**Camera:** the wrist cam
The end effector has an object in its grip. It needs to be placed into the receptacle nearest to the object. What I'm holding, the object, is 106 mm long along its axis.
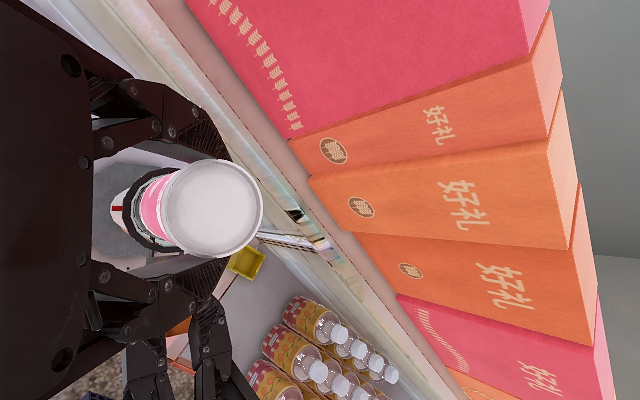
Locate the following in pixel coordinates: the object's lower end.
(178, 207)

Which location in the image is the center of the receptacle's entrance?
(174, 210)

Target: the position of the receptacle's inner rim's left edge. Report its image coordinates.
(131, 210)

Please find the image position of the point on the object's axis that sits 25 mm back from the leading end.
(185, 207)

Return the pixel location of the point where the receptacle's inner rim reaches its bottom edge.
(174, 246)

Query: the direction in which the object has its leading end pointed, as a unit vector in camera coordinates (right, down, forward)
[-0.63, 0.02, 0.77]

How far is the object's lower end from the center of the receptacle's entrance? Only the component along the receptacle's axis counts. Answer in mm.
Unclear from nearly end-on: about 0 to 21 mm. A look from the side would settle it.

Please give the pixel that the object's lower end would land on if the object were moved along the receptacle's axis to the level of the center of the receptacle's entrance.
(178, 207)

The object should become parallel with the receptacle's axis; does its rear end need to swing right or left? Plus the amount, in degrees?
1° right

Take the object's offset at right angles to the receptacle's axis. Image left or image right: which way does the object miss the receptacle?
Image right

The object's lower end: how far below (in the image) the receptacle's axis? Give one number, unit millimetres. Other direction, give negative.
-2.5

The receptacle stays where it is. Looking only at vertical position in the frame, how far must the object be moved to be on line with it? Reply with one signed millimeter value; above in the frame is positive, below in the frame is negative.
-2.5 mm
